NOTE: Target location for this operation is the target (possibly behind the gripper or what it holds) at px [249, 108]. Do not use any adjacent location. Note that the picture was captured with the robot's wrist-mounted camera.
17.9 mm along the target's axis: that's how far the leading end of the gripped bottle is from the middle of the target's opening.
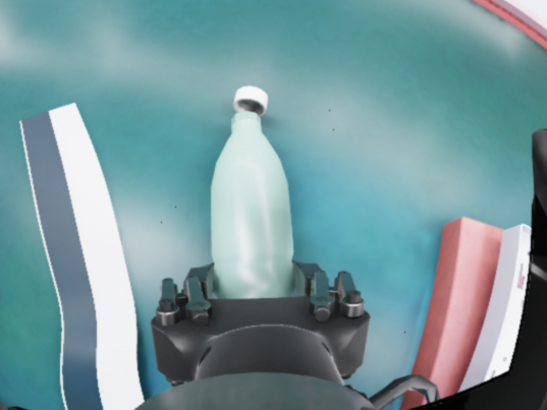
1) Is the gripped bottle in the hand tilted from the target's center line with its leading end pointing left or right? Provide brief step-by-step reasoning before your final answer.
Leading end at [245, 119]
50 mm back along its center line: [248, 171]
If it were straight, that would be at [234, 170]
The difference has a component of 13.6 px right
At about 1.25 px/mm, that's 13.6 / 1.25 = 10.9 mm
Its tail end leans asin(10.9 / 50) = 13° that way, so its leading end points left
=> Left
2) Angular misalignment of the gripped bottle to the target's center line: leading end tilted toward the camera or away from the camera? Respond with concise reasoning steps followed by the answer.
Leading end at [245, 119]
50 mm back along its center line: [248, 171]
If it were straight, that would be at [234, 170]
The difference has a component of 0.8 px toward the camera
At about 0.49 px/mm, that's 0.8 / 0.49 = 1.6 mm
Its tail end leans asin(1.6 / 50) = 2° that way, so its leading end points away from the camera
=> Away
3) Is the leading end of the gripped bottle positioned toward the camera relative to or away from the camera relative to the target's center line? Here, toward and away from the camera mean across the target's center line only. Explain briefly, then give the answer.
Leading end at [245, 119], target at [249, 108]
Gap along the axis ≈ 17.9 mm
Pushed straight in, it lands at [249, 102]
Its miss has a component of 5.2 px toward the camera
Scale that way ≈ 0.63 px/mm
Offset = 5.2 / 0.63 = 8.3 mm
=> Toward
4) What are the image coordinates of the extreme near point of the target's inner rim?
[251, 99]
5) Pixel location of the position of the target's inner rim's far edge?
[247, 115]
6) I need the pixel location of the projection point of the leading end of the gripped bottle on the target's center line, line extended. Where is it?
[246, 124]
